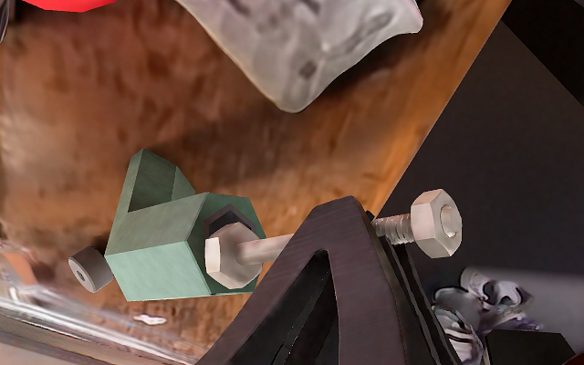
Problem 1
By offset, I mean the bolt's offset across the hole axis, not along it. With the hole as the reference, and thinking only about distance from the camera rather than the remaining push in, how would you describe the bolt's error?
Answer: Closer to the camera than the target

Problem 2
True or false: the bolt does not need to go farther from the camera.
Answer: False

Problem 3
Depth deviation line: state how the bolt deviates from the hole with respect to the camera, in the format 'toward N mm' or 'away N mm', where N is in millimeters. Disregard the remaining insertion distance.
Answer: toward 4.3 mm

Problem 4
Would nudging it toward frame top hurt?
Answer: No

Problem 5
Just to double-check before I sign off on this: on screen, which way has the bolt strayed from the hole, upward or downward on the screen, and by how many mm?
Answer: Downward, 3.4 mm
